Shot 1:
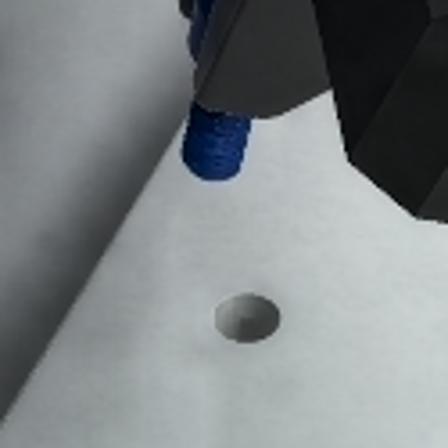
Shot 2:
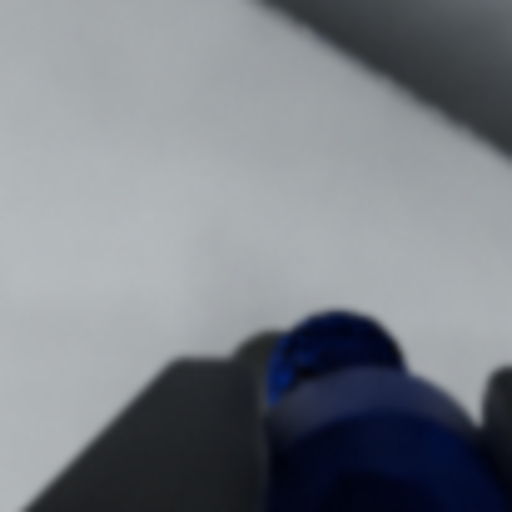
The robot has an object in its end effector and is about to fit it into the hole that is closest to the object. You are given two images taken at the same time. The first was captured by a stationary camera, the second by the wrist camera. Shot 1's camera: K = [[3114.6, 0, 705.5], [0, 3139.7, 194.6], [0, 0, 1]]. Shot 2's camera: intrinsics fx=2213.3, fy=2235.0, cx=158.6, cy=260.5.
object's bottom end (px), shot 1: x=210, y=159
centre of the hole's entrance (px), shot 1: x=246, y=317
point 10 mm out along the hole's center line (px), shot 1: x=247, y=265
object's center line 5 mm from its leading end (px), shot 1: x=217, y=132
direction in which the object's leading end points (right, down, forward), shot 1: [-0.27, 0.66, 0.70]
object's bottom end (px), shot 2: x=335, y=375
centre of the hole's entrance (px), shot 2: x=282, y=391
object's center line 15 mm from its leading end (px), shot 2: x=356, y=455
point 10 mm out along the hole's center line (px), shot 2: x=302, y=412
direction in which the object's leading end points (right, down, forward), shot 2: [0.01, -0.22, 0.98]
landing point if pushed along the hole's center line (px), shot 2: x=266, y=316
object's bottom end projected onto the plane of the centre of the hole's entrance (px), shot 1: x=208, y=328
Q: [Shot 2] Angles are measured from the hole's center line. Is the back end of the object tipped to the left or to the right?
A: left
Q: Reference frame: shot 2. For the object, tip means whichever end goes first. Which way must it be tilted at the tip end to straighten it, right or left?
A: left
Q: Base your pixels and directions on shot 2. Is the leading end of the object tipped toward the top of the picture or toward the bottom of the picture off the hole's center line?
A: up
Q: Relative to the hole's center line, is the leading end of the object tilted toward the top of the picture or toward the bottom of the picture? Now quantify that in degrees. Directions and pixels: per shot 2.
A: 8° up
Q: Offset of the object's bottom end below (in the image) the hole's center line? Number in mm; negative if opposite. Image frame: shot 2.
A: -5.4
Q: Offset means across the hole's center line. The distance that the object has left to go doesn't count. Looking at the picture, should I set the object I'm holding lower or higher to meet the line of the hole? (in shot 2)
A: lower
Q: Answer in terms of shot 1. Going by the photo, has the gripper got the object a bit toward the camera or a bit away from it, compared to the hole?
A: A bit toward the camera, 2.2 mm.
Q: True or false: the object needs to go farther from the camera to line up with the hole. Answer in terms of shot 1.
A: True
